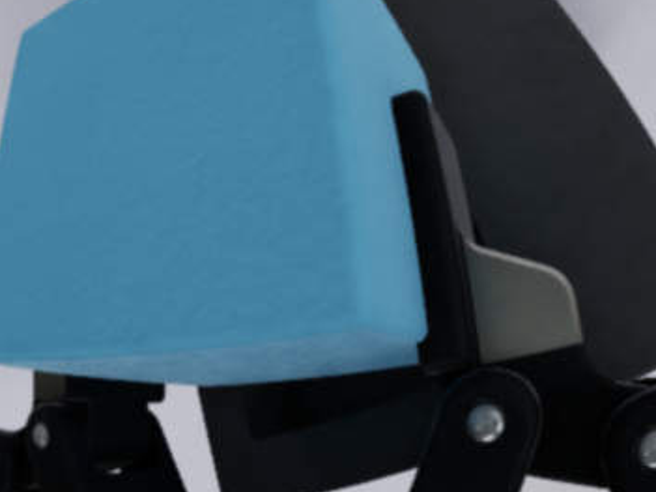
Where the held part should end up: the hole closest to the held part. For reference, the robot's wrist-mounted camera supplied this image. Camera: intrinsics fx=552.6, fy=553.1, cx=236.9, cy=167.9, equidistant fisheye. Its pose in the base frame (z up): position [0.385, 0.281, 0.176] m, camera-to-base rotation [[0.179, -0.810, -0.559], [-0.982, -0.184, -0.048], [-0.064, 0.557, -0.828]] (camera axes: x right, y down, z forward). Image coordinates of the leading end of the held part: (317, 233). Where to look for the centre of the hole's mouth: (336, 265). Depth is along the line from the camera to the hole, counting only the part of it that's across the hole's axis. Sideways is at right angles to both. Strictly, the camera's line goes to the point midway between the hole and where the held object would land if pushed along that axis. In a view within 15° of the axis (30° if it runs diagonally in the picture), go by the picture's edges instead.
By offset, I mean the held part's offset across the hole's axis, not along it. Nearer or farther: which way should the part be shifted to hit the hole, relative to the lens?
Nearer
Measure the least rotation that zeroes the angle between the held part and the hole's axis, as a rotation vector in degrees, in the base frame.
[1, 0, 0]
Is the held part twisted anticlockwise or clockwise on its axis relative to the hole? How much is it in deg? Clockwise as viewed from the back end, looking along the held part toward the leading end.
clockwise, 12 degrees
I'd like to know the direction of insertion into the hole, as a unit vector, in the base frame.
[-0.61, -0.62, -0.49]
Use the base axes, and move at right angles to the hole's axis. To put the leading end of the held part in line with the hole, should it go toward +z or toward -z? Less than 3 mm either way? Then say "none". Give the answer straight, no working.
+z
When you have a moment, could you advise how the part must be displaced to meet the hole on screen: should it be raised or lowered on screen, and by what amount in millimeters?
Lowered, 4.1 mm
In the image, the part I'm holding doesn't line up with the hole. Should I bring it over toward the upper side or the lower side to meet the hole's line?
lower
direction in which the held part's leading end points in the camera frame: [0.54, 0.34, 0.77]
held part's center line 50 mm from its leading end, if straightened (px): (170, 146)
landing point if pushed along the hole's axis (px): (332, 242)
